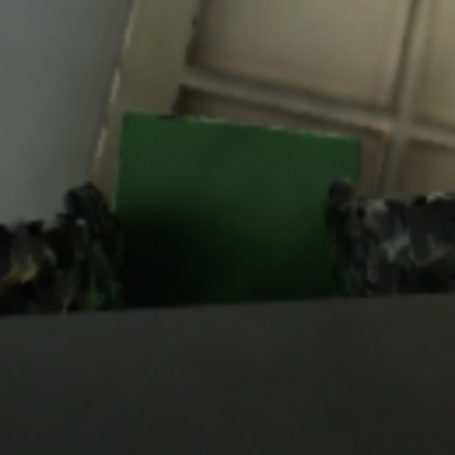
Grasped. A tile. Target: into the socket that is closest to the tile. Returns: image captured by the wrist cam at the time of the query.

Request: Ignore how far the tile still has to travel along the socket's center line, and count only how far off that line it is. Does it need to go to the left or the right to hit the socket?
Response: right

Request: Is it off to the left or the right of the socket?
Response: left

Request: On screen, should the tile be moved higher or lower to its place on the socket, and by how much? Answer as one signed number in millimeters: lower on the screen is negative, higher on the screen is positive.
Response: +1.3 mm

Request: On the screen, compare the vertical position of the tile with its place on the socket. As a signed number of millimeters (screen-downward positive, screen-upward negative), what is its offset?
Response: +1.3 mm

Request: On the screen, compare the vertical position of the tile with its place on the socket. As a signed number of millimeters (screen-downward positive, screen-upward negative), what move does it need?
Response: -1.3 mm

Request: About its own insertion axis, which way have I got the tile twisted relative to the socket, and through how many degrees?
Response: Counterclockwise, through 6 degrees.

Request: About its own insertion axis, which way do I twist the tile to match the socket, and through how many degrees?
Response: Clockwise, through 6 degrees.
